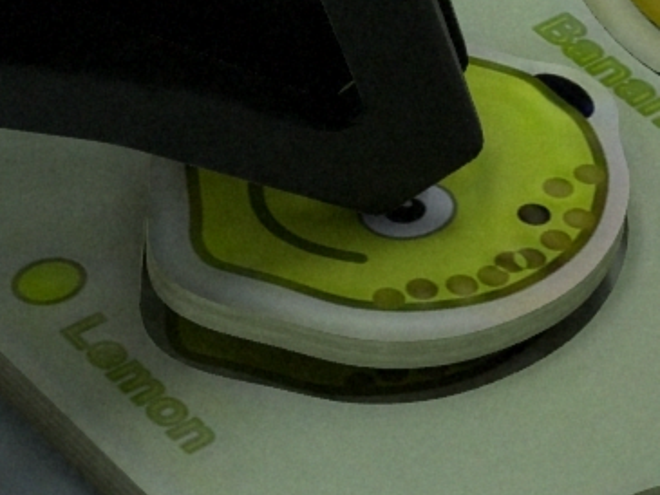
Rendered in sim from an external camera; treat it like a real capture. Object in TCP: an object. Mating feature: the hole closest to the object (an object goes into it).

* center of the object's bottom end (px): (384, 205)
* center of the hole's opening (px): (382, 237)
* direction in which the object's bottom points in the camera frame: [-0.02, 0.77, 0.64]
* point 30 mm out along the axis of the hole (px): (388, 16)
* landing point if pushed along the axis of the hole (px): (383, 236)
